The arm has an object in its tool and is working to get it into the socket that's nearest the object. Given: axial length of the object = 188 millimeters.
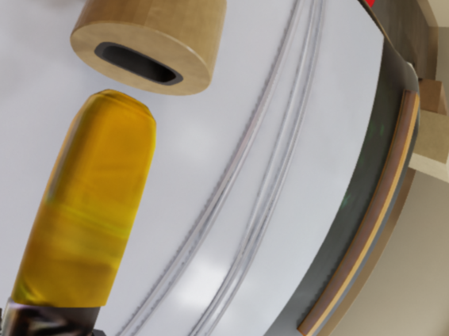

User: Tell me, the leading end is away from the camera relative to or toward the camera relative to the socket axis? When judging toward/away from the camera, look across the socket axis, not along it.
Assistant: toward
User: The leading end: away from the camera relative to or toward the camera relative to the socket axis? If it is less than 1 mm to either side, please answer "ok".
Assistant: toward
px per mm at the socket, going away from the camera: 1.0
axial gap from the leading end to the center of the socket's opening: 18 mm
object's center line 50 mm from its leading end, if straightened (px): (80, 235)
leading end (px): (126, 98)
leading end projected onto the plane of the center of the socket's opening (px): (141, 54)
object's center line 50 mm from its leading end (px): (80, 239)
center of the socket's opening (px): (138, 65)
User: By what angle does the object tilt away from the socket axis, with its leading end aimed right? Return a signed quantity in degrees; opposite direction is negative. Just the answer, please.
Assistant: 0
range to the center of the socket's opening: 11.6 cm
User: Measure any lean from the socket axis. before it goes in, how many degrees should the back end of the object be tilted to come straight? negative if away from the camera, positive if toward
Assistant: -15°
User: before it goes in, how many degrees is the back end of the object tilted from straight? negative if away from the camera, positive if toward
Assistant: +15°
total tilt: 15°
